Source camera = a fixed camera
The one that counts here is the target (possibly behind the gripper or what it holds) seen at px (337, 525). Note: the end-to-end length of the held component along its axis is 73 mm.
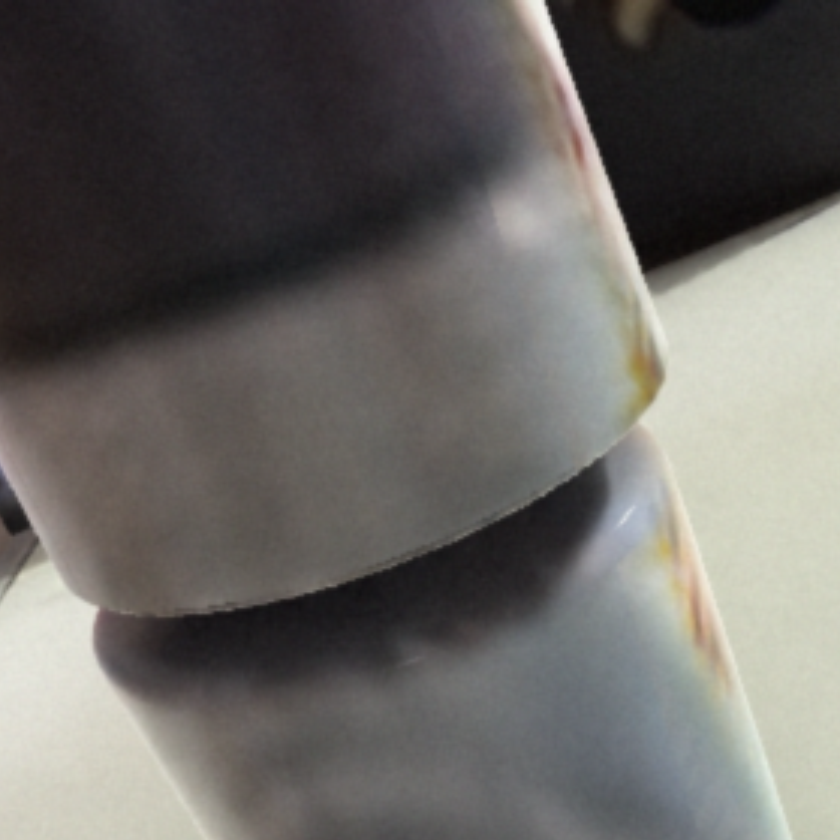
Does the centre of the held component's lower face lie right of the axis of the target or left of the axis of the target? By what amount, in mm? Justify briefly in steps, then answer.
Leading end at (328, 456), target at (337, 525)
Gap along the axis ≈ 5.4 mm
Pushed straight on, it lands at (359, 520)
Its miss has a component of 21.5 px right
Scale that way ≈ 13.73 px/mm
Offset = 21.5 / 13.73 = 1.6 mm
Answer: Right, 1.6 mm

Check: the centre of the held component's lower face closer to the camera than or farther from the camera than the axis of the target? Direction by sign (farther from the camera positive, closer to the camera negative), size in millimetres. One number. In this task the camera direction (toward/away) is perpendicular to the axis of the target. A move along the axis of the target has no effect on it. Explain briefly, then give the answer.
Leading end at (328, 456), target at (337, 525)
Gap along the axis ≈ 5.4 mm
Pushed straight on, it lands at (359, 520)
Its miss has a component of 4.6 px closer to the camera
Scale that way ≈ 4.89 px/mm
Offset = 4.6 / 4.89 = 0.9 mm
Answer: -0.9

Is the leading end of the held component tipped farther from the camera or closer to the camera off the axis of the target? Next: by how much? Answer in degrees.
0°

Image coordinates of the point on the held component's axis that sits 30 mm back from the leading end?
(132, 30)

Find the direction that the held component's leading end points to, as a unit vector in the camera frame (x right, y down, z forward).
[0.43, 0.80, 0.41]

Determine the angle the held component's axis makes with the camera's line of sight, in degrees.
72°

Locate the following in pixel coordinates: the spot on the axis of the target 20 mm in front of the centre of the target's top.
(216, 275)

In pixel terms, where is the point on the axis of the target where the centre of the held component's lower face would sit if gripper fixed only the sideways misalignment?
(307, 462)

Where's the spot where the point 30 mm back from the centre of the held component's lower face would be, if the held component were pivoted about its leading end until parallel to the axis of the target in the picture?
(127, 33)
